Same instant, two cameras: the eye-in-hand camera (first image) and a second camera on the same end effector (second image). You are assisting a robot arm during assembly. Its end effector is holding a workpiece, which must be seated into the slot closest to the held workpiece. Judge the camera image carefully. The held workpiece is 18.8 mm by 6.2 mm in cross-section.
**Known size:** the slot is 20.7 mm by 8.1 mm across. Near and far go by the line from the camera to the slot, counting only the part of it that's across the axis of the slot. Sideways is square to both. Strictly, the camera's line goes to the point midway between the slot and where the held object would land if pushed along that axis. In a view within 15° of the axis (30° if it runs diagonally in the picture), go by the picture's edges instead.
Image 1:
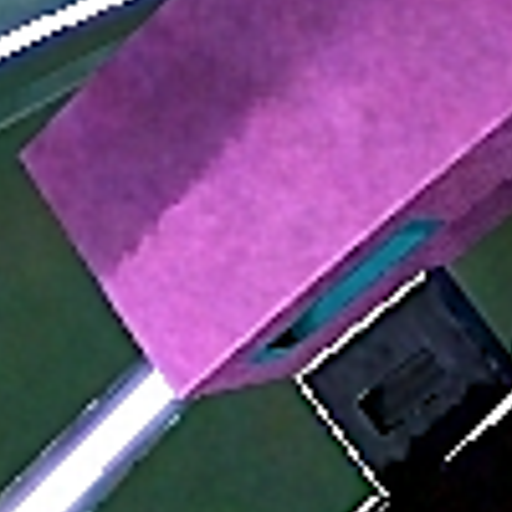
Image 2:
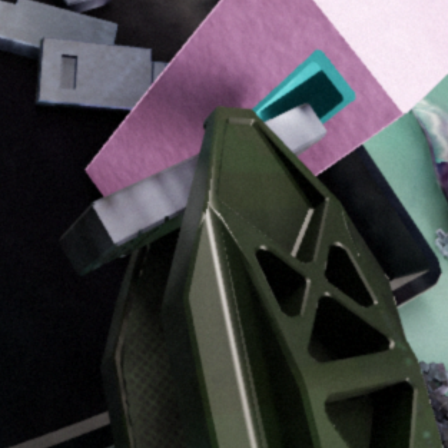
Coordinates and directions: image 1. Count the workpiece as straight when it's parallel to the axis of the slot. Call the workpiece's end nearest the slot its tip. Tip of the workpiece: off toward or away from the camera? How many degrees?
Toward, 7°

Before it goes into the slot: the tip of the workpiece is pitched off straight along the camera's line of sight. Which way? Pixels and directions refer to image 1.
Toward the lens

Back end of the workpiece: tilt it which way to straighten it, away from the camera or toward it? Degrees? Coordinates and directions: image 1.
Toward the camera, 7°

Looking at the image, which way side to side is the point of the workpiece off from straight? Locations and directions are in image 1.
Left

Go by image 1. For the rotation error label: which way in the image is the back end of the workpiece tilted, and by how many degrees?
Right, 2°

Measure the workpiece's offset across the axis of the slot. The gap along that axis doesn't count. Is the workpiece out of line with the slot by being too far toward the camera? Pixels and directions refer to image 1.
Yes
